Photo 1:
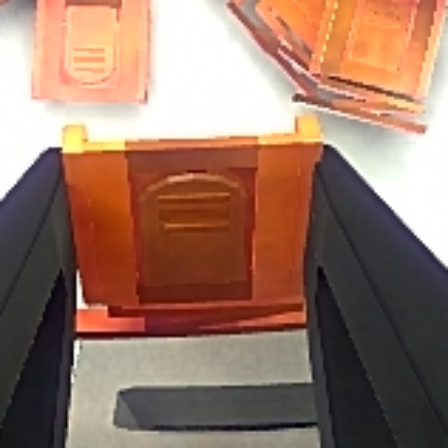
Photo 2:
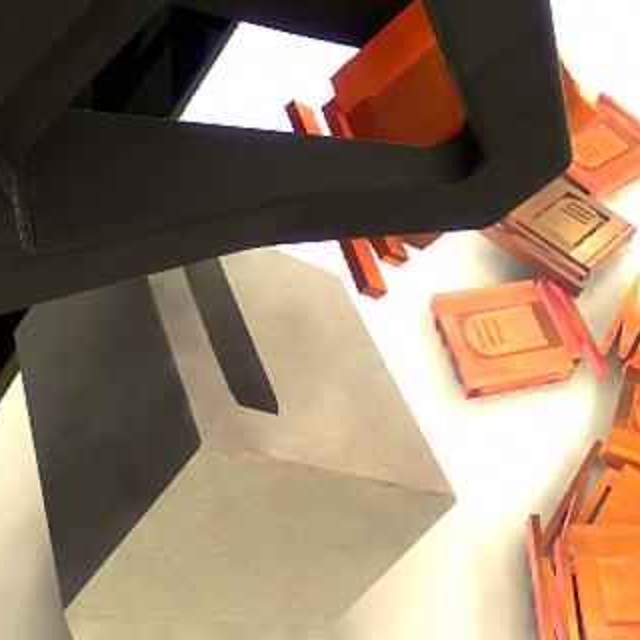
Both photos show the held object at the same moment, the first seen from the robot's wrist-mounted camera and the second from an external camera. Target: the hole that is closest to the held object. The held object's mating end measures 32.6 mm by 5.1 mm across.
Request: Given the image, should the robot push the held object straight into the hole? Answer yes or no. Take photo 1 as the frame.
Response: No. Swing the held object's back end 12° left, pivoting on its leading end. Twist it 8° clockwise, as seen from its back end. Move the held object 1.5 mm toward the camera. Then guide it straight in.
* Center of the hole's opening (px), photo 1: [225, 408]
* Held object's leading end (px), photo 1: [195, 325]
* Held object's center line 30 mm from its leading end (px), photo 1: [192, 173]
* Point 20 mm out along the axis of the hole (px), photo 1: [200, 347]
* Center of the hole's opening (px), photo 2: [223, 318]
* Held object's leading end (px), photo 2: [328, 198]
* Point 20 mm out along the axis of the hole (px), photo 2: [305, 214]
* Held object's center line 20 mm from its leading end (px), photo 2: [440, 105]
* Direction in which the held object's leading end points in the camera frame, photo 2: [-0.74, 0.54, 0.40]
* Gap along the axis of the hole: 23.5 mm
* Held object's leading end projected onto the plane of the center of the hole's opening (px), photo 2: [231, 321]
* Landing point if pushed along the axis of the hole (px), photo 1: [225, 399]
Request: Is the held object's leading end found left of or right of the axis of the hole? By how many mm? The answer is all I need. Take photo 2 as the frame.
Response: Right, 1.1 mm
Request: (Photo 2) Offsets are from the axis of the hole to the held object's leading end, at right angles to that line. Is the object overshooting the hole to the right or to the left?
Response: right
